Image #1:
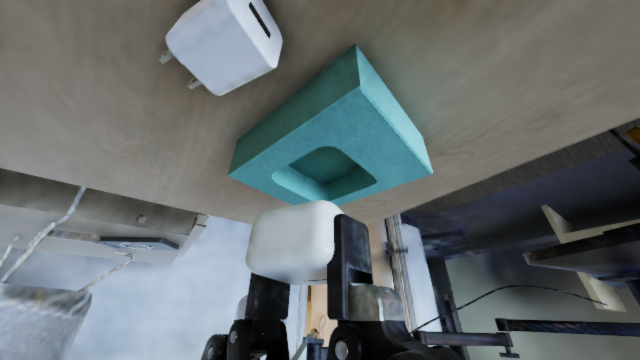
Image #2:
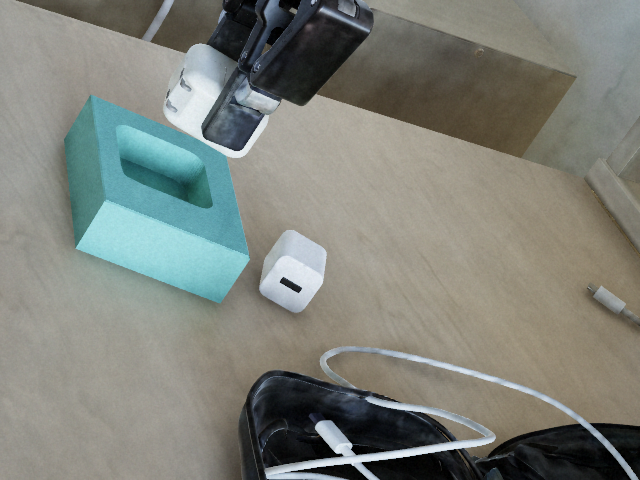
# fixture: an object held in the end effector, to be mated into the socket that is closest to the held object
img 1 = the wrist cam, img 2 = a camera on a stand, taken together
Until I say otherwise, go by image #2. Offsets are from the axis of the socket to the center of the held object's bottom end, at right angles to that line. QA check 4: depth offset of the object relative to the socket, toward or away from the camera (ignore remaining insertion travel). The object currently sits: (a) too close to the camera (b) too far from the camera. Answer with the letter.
b
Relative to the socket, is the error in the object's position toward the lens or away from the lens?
Away from the lens
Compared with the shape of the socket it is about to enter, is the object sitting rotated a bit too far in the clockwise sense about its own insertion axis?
Yes
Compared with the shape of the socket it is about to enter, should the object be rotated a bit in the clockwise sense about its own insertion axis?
No
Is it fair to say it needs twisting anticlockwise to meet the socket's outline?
Yes
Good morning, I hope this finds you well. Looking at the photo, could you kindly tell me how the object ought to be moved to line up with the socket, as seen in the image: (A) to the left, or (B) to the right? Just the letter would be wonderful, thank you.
A
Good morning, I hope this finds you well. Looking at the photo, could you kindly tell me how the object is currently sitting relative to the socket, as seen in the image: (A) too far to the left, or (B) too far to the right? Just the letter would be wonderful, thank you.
B
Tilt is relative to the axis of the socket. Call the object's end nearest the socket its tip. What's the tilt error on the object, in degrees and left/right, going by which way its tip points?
2° left
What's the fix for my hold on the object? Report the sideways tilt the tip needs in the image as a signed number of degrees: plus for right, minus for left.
2°
